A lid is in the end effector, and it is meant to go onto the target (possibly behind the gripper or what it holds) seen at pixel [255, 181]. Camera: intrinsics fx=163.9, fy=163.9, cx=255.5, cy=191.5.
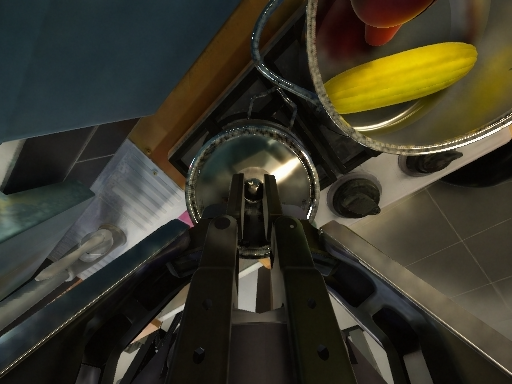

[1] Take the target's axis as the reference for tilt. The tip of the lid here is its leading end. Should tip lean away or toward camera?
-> toward
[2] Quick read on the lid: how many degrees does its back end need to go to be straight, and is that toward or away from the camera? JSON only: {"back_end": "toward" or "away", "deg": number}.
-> {"back_end": "away", "deg": 26.6}
